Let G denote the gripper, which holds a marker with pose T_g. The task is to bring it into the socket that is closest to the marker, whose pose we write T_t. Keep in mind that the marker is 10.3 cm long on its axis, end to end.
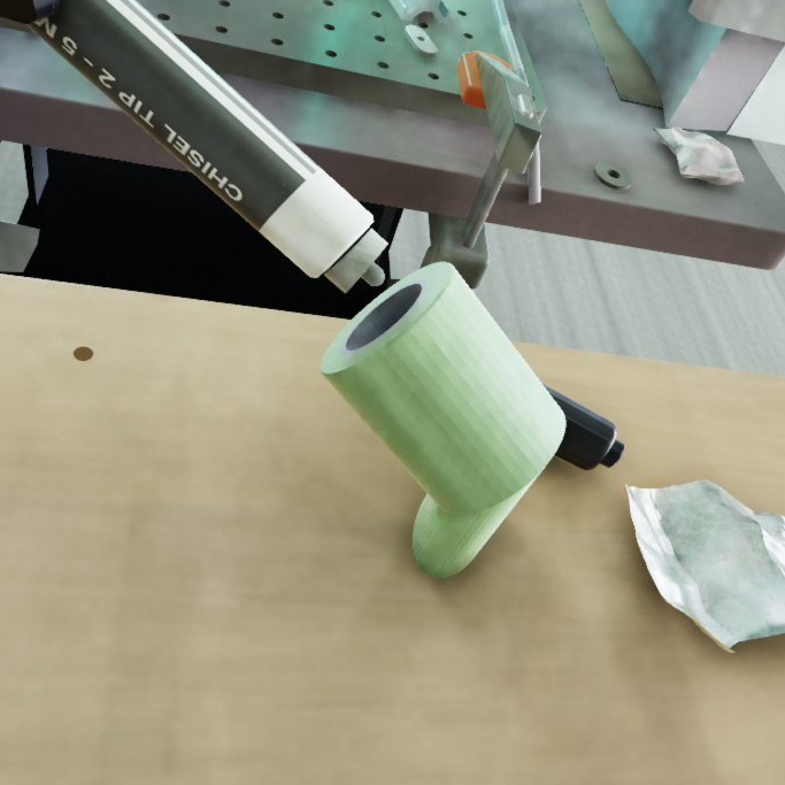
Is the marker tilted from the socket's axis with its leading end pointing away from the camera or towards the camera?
Towards

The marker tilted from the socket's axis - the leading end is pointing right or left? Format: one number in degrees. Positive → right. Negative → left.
9

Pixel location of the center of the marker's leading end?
(382, 283)

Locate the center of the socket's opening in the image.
(383, 316)

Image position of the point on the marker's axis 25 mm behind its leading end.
(286, 196)

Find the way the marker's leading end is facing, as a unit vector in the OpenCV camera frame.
[0.74, 0.65, 0.17]

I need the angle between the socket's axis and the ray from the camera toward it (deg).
75

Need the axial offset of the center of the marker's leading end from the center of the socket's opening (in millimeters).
5.6

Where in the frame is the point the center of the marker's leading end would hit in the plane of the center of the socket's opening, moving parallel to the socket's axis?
(399, 304)
